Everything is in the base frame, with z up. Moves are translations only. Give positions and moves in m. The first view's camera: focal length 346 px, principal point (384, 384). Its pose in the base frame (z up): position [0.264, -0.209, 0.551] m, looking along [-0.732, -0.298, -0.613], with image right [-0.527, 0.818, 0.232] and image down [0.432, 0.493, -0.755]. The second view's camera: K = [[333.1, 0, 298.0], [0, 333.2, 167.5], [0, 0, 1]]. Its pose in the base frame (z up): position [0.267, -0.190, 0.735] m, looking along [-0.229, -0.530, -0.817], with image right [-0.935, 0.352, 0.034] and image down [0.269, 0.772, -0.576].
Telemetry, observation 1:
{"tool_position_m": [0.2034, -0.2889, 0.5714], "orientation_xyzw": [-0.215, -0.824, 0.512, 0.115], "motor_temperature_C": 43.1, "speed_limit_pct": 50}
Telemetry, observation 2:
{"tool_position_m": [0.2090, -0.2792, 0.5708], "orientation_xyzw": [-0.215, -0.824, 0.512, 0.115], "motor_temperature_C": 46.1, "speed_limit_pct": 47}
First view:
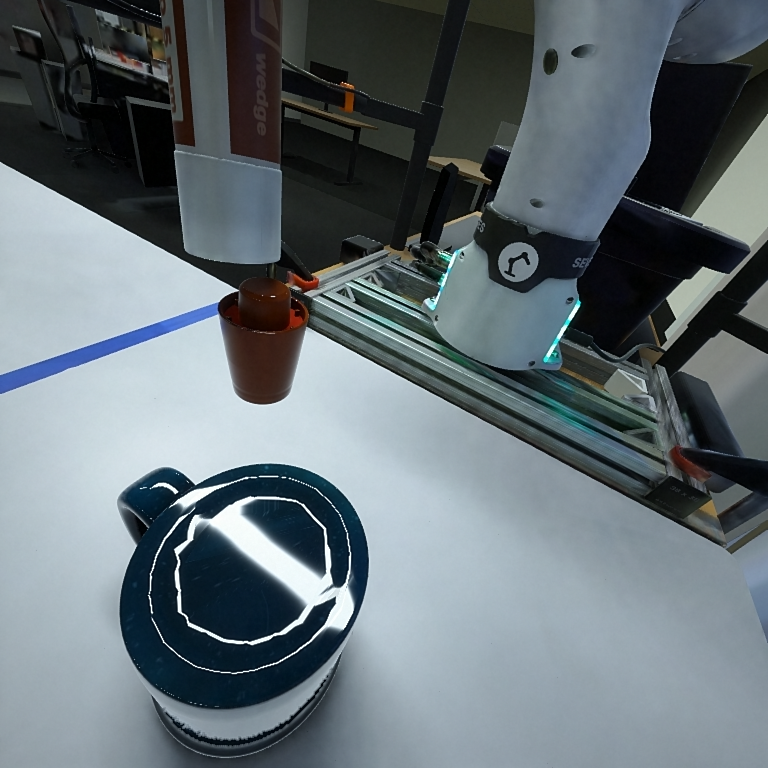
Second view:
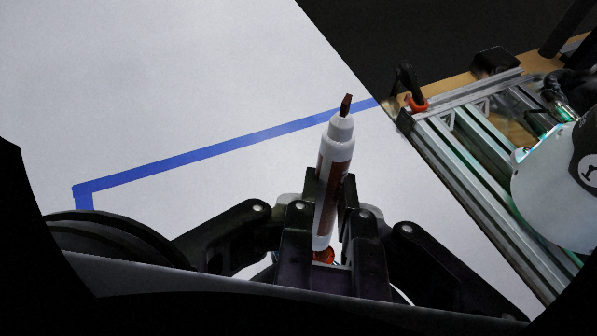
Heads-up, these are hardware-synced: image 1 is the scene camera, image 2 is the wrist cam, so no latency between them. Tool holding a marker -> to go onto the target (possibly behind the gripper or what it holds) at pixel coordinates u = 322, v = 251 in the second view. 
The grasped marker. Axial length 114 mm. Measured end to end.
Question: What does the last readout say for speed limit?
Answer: 47%
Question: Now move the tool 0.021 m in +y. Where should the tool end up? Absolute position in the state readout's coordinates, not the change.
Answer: [0.2090, -0.2582, 0.5708]
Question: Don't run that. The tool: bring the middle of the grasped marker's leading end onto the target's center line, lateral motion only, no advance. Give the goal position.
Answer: [0.2078, -0.2715, 0.5708]
